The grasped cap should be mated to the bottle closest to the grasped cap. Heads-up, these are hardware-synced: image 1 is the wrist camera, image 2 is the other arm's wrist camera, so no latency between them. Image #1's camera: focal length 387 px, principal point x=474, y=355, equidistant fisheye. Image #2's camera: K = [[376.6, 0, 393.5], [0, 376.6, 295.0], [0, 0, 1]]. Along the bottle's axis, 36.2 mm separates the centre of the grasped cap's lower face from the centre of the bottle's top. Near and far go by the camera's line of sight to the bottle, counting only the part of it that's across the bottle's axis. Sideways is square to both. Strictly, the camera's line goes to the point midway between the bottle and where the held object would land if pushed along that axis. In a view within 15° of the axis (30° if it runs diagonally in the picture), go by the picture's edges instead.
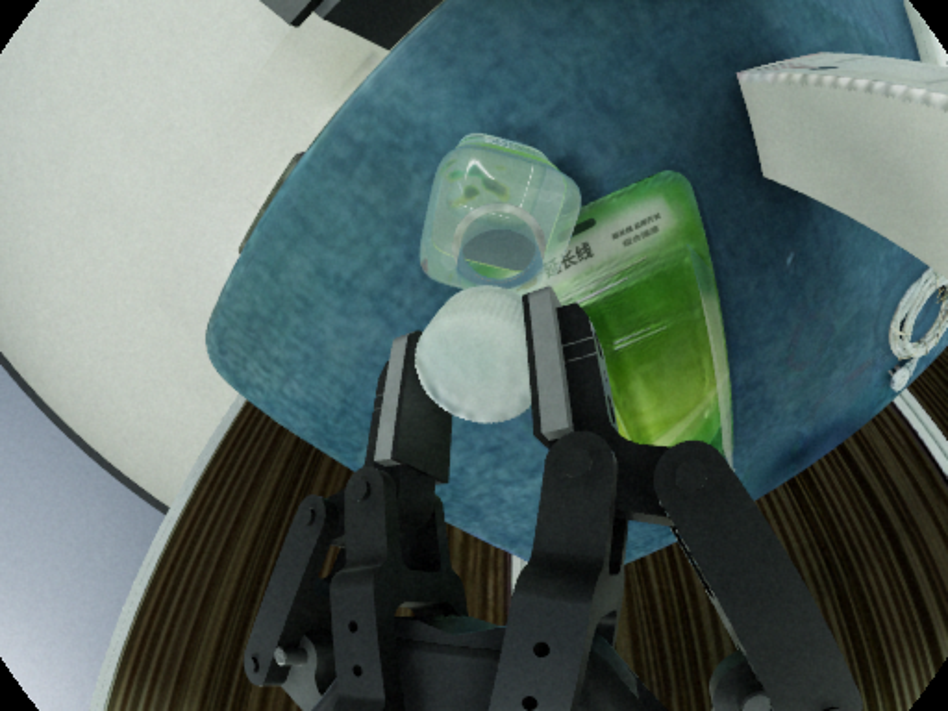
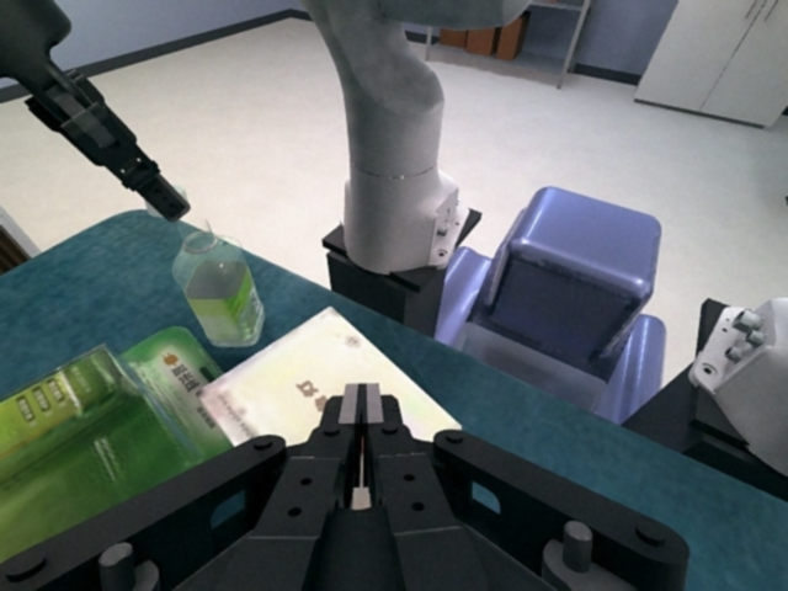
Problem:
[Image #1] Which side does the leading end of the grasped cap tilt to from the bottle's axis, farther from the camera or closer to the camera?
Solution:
farther
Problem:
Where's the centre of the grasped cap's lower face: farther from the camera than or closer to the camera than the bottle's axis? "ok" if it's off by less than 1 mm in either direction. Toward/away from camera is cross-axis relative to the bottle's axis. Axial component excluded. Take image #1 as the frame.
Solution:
farther
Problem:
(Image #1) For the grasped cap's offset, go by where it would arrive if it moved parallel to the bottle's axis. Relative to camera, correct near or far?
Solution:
Near
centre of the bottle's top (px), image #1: x=499, y=248
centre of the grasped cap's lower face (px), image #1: x=490, y=340
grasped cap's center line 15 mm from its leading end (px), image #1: x=478, y=368
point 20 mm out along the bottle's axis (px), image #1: x=500, y=271
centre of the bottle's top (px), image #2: x=200, y=241
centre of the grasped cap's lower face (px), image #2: x=169, y=209
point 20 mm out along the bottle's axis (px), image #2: x=192, y=224
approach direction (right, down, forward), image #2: [-0.03, 0.67, 0.74]
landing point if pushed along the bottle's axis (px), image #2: x=185, y=241
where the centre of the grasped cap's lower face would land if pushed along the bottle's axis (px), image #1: x=491, y=283
